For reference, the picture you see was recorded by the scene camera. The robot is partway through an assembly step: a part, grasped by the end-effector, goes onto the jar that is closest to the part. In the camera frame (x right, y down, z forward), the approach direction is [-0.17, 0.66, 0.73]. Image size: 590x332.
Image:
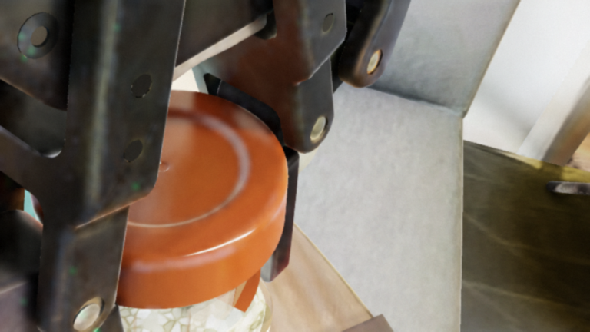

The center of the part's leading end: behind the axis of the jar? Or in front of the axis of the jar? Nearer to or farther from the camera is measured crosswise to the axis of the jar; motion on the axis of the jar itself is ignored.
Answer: In front
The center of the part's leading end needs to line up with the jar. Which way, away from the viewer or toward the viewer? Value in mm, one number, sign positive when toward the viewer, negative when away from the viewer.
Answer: -1.3
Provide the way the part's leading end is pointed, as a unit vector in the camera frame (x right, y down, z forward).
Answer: [-0.07, 0.73, 0.68]
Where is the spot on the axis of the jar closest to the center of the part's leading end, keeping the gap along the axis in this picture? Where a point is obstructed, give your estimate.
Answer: (158, 204)
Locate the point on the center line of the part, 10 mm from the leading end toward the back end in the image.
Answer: (162, 171)
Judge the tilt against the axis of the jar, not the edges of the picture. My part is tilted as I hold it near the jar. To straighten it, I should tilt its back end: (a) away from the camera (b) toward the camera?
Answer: b
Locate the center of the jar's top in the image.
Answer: (157, 231)
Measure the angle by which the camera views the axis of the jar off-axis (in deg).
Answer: 36
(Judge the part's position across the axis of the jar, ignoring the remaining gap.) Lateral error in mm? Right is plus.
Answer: 1.3 mm
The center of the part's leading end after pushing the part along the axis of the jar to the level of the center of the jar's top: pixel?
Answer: (164, 236)
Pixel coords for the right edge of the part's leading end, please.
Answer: (285, 207)
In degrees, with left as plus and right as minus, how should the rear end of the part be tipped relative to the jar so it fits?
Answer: -6°
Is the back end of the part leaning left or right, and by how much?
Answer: Left, 6°
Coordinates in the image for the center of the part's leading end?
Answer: (165, 210)
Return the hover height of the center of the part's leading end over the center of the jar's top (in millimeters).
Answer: 8.3
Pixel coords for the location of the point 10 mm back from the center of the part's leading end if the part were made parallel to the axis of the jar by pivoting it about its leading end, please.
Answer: (167, 175)
